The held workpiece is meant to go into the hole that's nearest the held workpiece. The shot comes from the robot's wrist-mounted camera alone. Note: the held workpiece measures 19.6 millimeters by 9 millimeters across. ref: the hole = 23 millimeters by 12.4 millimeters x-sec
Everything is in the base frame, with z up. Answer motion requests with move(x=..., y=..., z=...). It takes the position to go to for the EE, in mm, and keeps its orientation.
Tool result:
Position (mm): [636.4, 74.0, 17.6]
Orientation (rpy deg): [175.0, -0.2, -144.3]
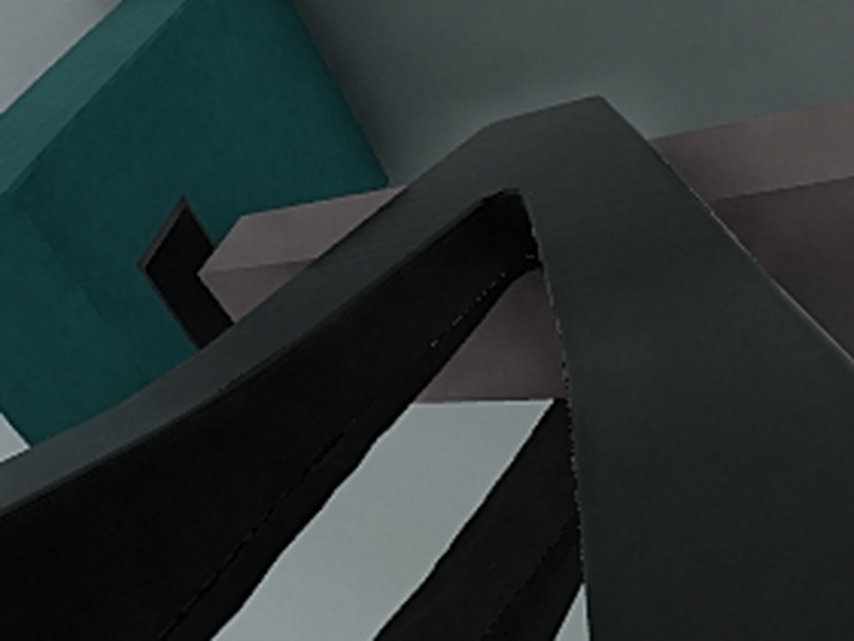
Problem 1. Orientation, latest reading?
[175.0, -0.2, -144.3]
